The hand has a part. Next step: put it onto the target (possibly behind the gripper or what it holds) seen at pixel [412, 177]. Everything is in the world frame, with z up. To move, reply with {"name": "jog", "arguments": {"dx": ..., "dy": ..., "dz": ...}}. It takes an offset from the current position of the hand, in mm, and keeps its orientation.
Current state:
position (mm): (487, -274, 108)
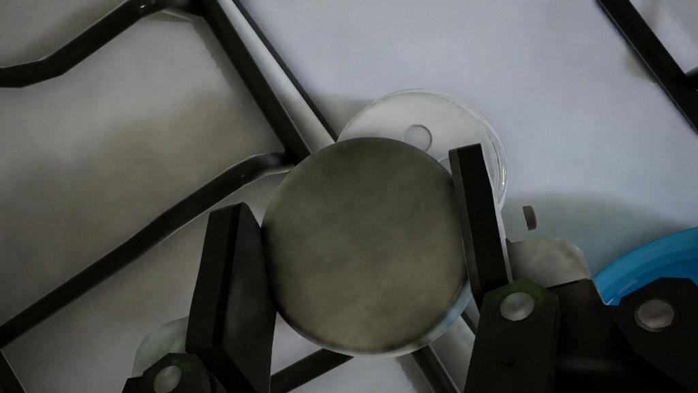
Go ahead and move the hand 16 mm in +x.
{"name": "jog", "arguments": {"dx": 16, "dy": 0, "dz": 0}}
